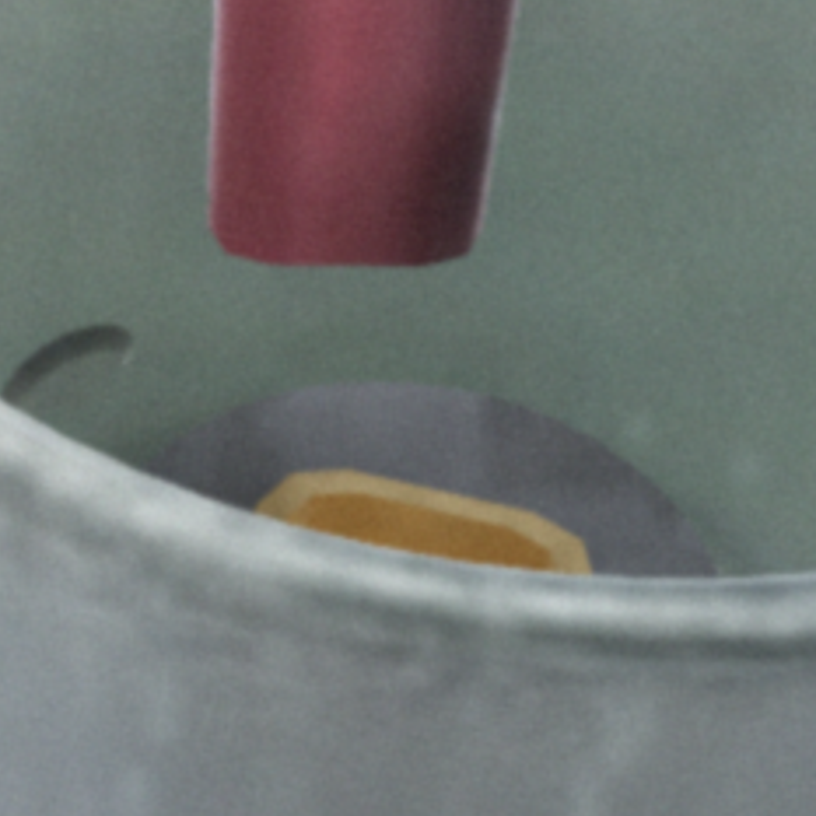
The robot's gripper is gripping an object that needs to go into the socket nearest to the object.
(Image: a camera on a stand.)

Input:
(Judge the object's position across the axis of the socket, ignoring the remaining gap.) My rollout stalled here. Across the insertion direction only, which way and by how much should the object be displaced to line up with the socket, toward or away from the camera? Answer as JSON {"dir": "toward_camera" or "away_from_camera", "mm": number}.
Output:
{"dir": "toward_camera", "mm": 10}
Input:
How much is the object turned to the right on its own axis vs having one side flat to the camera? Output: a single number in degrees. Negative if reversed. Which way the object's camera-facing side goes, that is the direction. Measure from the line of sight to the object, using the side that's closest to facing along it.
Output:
5
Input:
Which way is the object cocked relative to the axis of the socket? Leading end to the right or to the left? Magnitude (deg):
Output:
right, 1 degree
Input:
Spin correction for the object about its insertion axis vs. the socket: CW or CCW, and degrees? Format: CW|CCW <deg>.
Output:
CW 16
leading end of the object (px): (342, 192)
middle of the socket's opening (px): (405, 596)
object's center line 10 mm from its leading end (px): (356, 45)
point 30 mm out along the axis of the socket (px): (474, 234)
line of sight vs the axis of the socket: 43 degrees
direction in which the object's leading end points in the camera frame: [0.03, 0.63, 0.77]
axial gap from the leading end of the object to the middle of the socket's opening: 0.025 m
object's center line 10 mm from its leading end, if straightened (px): (360, 48)
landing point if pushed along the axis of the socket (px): (306, 480)
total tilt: 2 degrees
